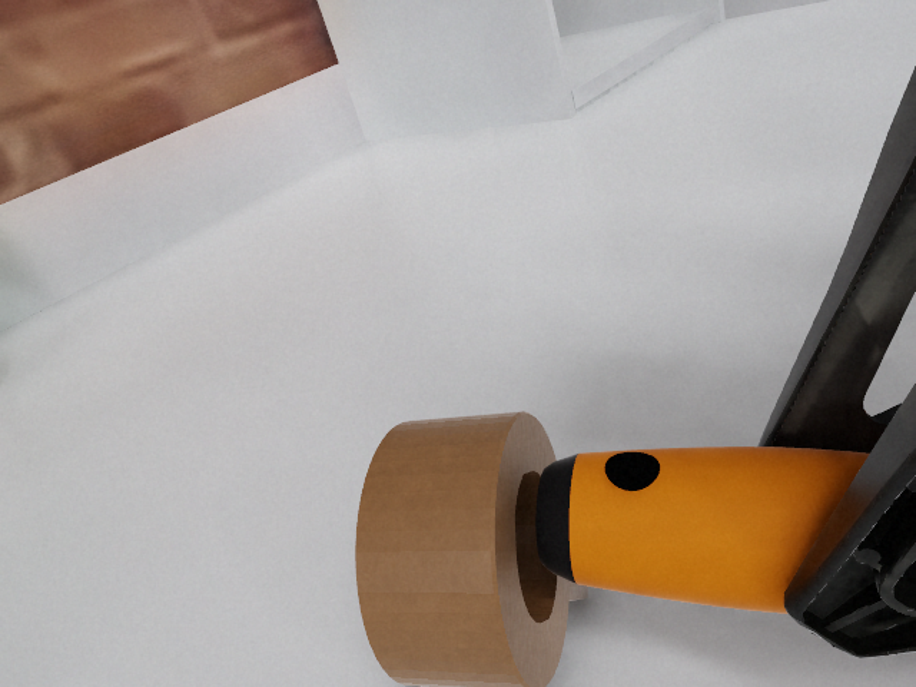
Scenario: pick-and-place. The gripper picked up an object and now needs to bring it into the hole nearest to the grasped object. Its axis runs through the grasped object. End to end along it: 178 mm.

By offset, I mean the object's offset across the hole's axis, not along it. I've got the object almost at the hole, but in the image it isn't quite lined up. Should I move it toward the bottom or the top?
bottom
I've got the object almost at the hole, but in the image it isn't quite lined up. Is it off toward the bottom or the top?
top
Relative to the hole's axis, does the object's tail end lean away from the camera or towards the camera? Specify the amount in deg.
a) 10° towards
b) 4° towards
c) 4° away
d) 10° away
c
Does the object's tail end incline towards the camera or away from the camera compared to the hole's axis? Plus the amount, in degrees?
Away, 4°
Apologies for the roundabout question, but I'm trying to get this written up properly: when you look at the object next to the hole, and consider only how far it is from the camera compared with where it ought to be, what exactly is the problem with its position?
It's too close to the camera
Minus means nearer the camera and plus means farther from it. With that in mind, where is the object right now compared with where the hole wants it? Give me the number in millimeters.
-9.0 mm
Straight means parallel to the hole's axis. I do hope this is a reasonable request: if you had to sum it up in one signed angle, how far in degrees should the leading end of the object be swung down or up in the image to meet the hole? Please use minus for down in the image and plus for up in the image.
-5°
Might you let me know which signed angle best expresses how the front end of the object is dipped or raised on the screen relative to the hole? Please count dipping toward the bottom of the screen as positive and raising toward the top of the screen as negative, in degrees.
-5°
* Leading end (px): (544, 515)
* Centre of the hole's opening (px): (537, 545)
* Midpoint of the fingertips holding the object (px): (798, 543)
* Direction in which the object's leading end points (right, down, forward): [-0.95, 0.02, 0.31]
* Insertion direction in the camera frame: [-0.93, 0.11, 0.36]
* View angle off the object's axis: 79°
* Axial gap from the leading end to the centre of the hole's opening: 4.0 mm
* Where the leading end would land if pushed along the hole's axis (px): (522, 516)
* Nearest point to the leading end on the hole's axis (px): (558, 544)
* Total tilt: 6°
